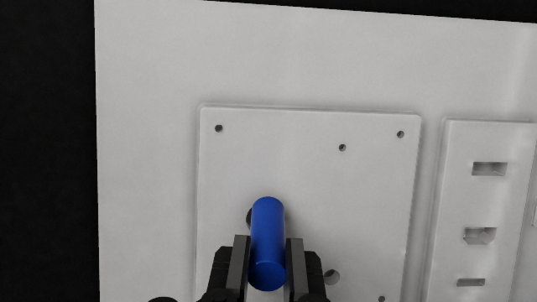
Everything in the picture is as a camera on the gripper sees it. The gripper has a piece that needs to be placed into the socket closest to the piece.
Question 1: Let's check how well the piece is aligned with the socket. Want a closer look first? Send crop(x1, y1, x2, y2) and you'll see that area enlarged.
crop(220, 130, 360, 270)
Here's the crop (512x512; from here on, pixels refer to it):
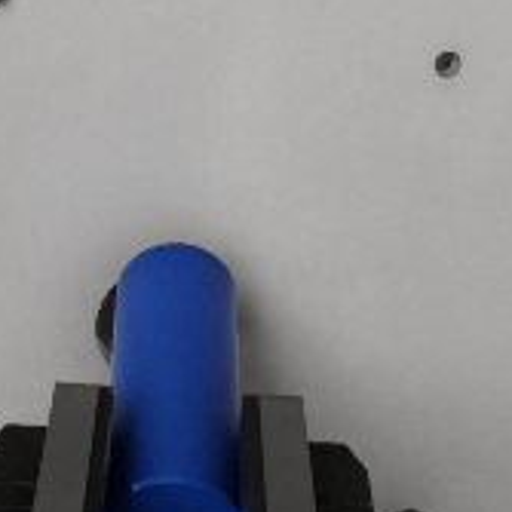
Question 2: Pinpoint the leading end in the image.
(176, 292)
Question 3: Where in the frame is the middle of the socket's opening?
(159, 326)
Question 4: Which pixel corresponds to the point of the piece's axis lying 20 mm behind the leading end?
(174, 380)
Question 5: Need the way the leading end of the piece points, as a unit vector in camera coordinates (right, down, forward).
[0.01, -0.44, 0.90]
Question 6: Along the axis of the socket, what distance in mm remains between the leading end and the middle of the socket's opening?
2 mm
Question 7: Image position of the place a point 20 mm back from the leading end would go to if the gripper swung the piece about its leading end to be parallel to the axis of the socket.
(198, 346)
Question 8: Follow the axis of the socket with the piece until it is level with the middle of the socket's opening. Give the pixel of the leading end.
(173, 285)
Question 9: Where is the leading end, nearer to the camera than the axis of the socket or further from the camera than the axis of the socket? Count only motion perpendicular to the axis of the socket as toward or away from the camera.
Nearer
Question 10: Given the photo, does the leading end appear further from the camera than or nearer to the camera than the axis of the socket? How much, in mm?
5 mm nearer
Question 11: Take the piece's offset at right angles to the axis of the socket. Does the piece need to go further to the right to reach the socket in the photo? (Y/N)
N
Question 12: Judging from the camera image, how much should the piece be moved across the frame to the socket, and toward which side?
4 mm toward the left
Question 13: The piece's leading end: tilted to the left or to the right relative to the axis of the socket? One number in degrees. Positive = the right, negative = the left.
12.5
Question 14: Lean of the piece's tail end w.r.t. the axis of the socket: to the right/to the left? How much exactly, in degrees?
12.5° left
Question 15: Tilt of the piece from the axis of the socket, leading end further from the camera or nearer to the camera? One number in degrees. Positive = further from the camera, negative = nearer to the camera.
-10.0
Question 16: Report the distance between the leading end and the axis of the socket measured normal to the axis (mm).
6
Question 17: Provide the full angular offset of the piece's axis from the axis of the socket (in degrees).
15.9
